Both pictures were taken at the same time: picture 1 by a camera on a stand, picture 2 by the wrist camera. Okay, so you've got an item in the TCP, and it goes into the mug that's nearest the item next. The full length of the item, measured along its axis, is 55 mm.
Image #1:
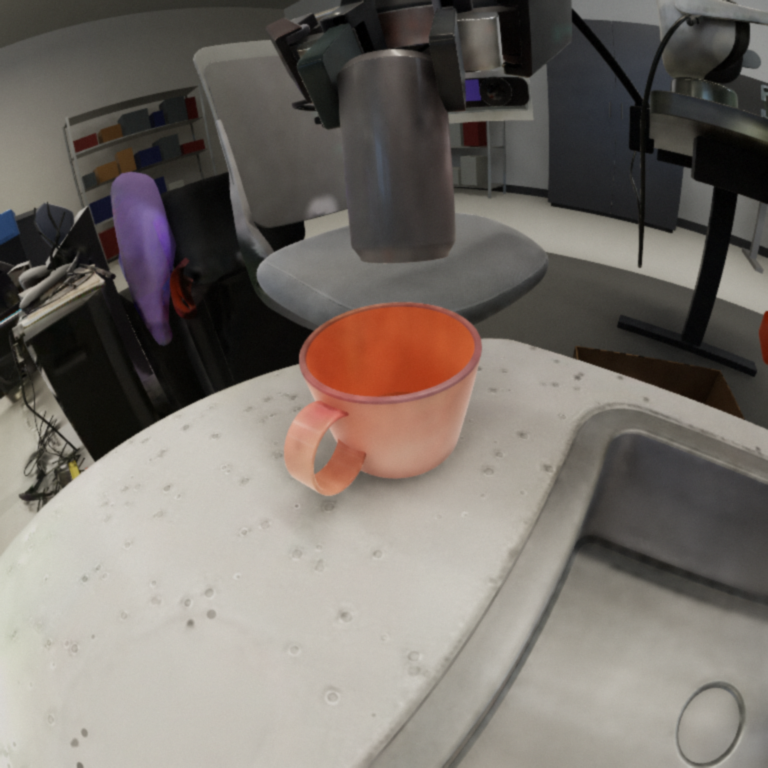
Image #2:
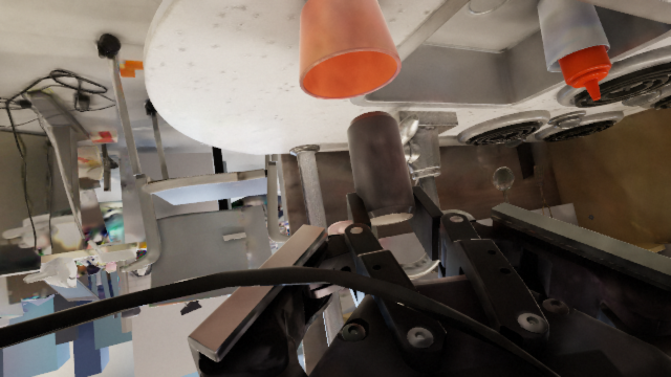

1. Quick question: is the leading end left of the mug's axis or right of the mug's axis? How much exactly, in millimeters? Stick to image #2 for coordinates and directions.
right, 6.8 mm

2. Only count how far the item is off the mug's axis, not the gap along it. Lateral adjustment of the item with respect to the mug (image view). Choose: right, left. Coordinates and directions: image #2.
Left

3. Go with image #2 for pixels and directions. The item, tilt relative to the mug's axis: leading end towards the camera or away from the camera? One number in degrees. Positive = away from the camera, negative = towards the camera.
+11
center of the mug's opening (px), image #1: [389, 341]
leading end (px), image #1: [404, 256]
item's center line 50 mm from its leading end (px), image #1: [390, 80]
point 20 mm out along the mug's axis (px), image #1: [382, 281]
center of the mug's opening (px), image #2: [350, 78]
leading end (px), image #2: [370, 122]
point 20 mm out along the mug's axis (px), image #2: [356, 112]
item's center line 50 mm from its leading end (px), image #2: [387, 210]
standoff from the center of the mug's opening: 27.3 mm
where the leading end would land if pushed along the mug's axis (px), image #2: [362, 76]
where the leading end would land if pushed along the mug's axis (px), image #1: [411, 341]

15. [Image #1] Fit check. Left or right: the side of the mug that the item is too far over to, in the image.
Right
